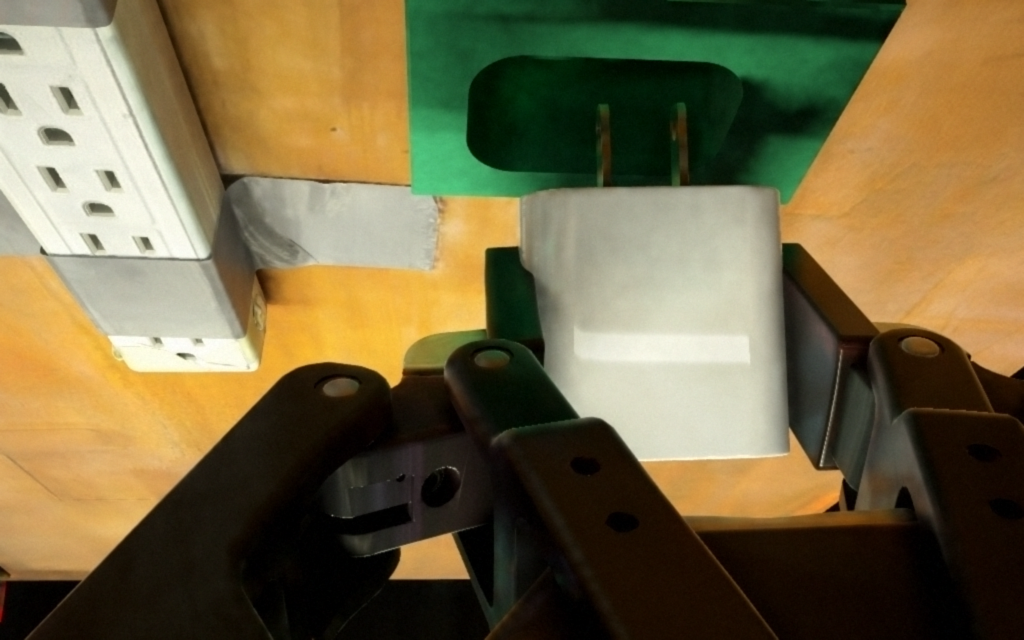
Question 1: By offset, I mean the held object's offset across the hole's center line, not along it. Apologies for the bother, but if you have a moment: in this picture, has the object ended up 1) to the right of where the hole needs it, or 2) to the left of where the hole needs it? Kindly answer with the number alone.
1
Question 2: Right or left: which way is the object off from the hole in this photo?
It's off to the right.
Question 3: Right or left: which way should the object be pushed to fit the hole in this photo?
It should be pushed to the left.
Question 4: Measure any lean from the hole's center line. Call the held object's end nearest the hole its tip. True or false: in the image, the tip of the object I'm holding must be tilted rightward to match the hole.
False
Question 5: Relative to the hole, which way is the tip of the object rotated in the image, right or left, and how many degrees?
Right, 3 degrees
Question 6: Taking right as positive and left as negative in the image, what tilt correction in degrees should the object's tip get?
-3°
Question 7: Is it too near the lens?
Yes
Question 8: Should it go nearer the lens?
No
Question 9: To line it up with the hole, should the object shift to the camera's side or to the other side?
the other side
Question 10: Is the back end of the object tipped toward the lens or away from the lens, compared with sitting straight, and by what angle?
Away from the lens, 23°
